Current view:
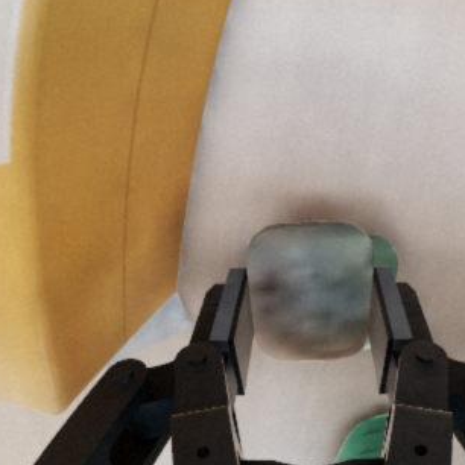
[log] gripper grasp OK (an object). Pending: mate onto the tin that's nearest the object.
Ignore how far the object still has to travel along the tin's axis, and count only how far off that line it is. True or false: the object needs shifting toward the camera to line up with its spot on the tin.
False
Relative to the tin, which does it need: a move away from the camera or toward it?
away
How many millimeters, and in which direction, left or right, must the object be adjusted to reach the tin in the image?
12.8 mm, right
